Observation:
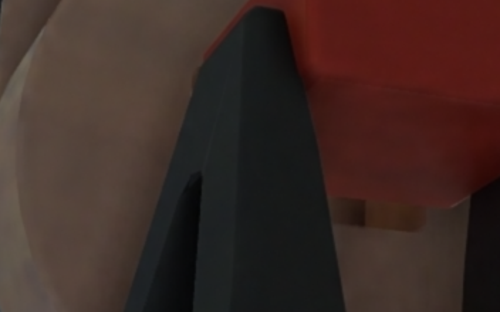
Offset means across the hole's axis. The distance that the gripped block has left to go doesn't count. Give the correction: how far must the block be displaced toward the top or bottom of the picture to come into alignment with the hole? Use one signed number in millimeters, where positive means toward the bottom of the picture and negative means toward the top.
-3 mm

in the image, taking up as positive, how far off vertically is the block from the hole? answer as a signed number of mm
-3 mm

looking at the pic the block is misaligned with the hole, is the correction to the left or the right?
to the right

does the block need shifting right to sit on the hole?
yes

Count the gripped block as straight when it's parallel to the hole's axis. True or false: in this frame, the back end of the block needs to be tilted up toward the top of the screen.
False

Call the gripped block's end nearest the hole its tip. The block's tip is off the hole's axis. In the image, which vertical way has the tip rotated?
Down

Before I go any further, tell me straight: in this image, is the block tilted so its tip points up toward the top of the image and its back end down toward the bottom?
No
